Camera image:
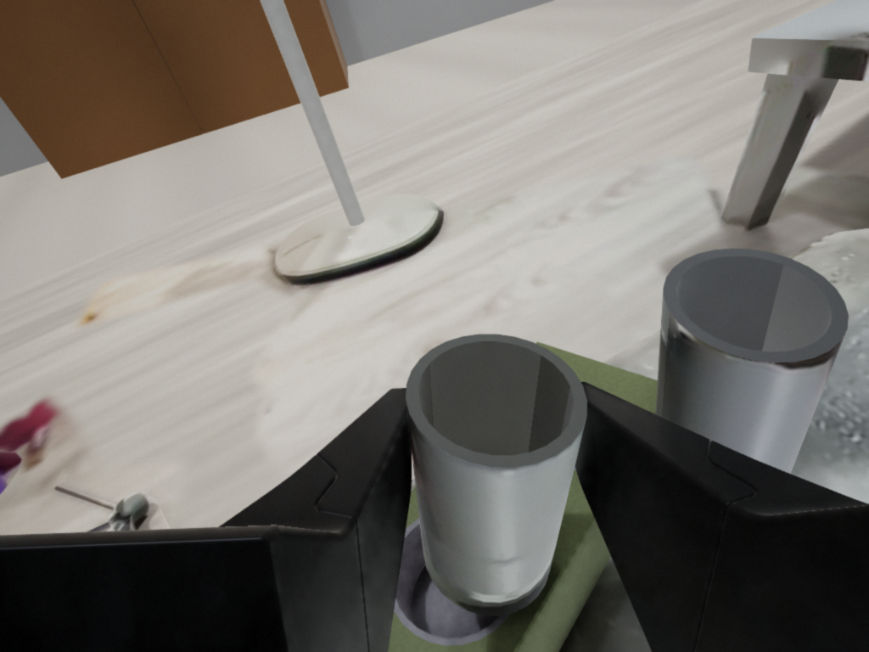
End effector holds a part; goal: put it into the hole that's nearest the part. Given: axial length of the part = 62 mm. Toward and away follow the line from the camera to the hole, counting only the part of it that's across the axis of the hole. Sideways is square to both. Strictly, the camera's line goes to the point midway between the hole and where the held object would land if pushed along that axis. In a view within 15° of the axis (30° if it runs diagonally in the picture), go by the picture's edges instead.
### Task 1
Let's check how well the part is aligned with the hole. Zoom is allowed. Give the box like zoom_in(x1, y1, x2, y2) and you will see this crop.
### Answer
zoom_in(260, 202, 710, 652)
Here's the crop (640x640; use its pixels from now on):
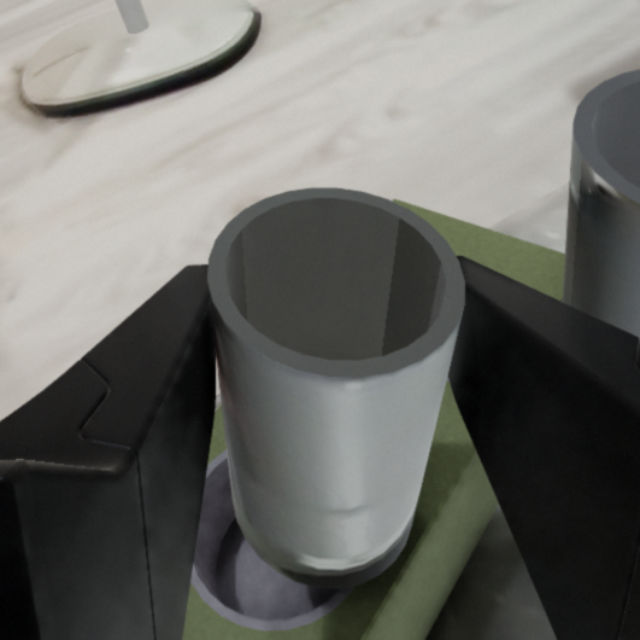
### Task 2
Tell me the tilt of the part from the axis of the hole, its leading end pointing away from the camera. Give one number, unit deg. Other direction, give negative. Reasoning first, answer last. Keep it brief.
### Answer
Leading end at (321, 493)
50 mm back along its center line: (330, 328)
If it were straight, that would be at (258, 329)
The difference has a component of 24.5 px nearer to the camera
At about 5.44 px/mm, that's 24.5 / 5.44 = 4.5 mm
Its top leans asin(4.5 / 50) = 5° that way, so its leading end points further from the camera
Answer: +5
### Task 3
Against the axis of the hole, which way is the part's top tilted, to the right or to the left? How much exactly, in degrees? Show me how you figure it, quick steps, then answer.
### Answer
Leading end at (321, 493)
50 mm back along its center line: (330, 328)
If it were straight, that would be at (258, 329)
The difference has a component of 64.2 px to the right
At about 6.83 px/mm, that's 64.2 / 6.83 = 9.4 mm
Its top leans asin(9.4 / 50) = 11° that way, so its leading end points to the left
Answer: right, 11 degrees
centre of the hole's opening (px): (273, 521)
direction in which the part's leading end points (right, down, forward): [0.04, 0.76, 0.65]
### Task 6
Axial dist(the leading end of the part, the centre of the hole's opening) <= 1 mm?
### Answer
no
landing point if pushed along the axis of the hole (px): (328, 513)
